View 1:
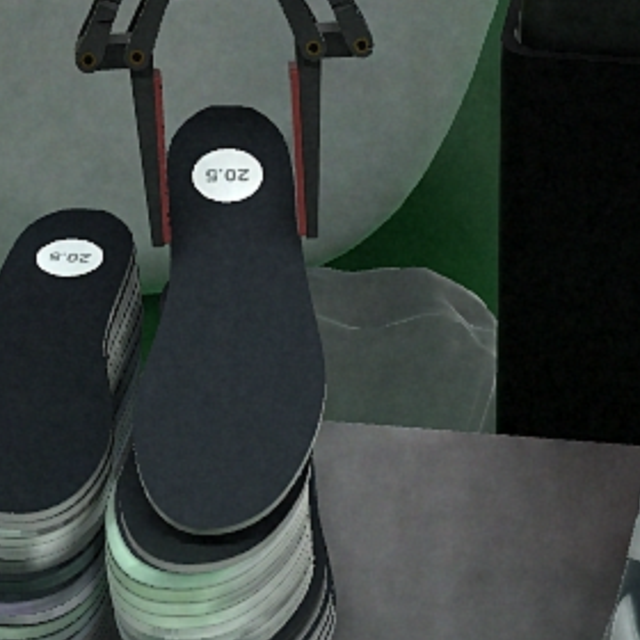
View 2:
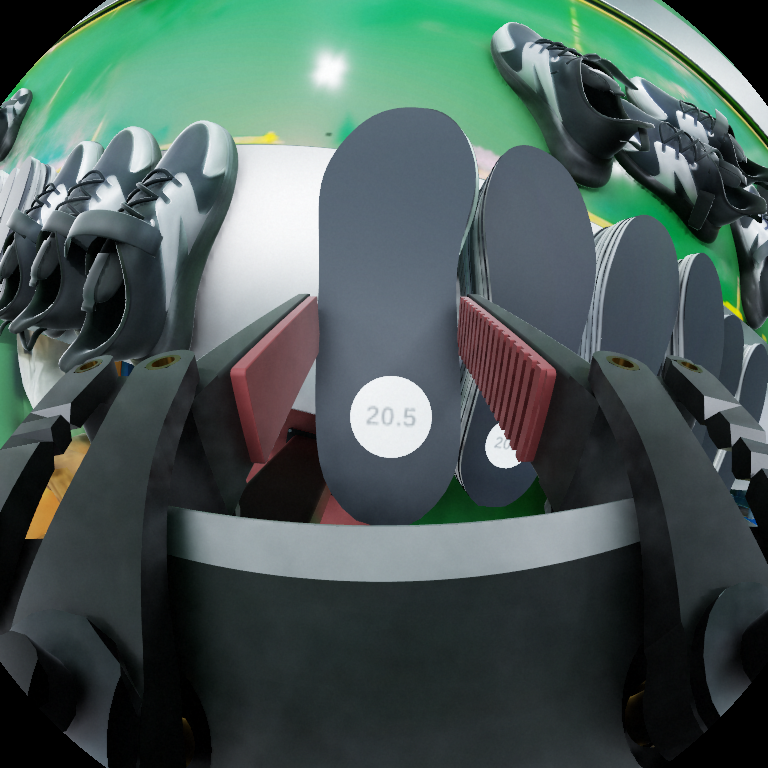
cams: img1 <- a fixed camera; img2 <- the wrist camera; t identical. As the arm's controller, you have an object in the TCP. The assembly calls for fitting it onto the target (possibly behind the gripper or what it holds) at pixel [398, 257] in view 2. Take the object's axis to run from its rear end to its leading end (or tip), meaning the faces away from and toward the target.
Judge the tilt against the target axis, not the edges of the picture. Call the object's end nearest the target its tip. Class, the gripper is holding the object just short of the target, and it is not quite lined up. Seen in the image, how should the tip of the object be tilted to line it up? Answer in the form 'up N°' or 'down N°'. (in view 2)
up 17°

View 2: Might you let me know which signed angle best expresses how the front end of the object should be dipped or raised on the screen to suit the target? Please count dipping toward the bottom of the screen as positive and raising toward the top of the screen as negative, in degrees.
-17°

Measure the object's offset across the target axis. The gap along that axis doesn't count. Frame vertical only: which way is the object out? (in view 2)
Toward the bottom

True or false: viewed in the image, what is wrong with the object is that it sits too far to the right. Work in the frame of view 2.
False

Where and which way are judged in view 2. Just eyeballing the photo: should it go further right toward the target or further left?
It should go further right.
